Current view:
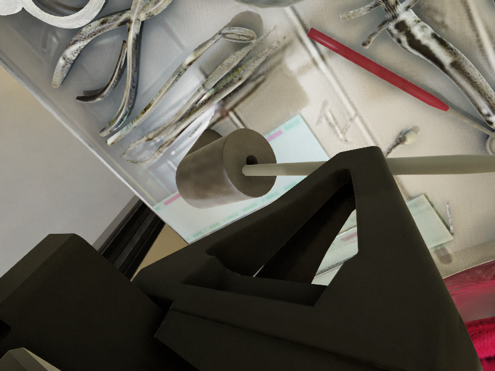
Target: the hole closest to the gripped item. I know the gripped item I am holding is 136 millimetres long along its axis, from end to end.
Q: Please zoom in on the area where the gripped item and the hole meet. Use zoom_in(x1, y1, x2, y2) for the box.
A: zoom_in(190, 120, 290, 220)
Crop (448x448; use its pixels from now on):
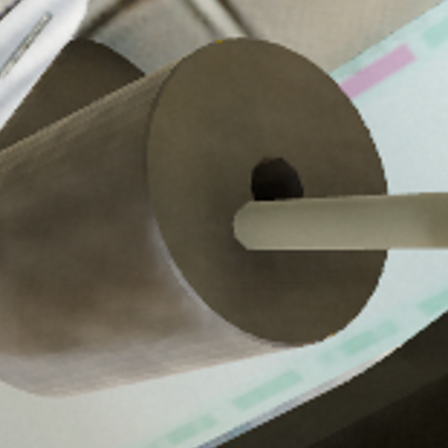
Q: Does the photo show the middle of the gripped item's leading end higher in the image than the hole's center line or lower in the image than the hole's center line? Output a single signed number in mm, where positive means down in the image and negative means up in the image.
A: 2.8
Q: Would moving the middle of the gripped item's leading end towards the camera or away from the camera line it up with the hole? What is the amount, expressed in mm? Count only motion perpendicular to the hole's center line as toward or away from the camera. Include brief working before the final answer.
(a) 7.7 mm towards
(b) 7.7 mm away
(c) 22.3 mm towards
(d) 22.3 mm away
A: Leading end at (249, 226), hole at (277, 189)
Gap along the axis ≈ 2.1 mm
Pushed straight in, it lands at (237, 230)
Its miss has a component of 51.3 px towards the camera
Scale that way ≈ 6.7 px/mm
Offset = 51.3 / 6.7 = 7.7 mm
Final answer: b
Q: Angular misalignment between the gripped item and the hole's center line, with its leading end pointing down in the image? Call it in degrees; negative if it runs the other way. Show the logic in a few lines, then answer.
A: Leading end at (249, 226)
20 mm back along its center line: (379, 222)
If it were straight, that would be at (376, 183)
The difference has a component of 38.3 px down in the image
At about 10.18 px/mm, that's 38.3 / 10.18 = 3.8 mm
Its back end leans asin(3.8 / 20) = 11° that way, so its leading end points up in the image
Final answer: -11
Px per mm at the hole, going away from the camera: 6.5
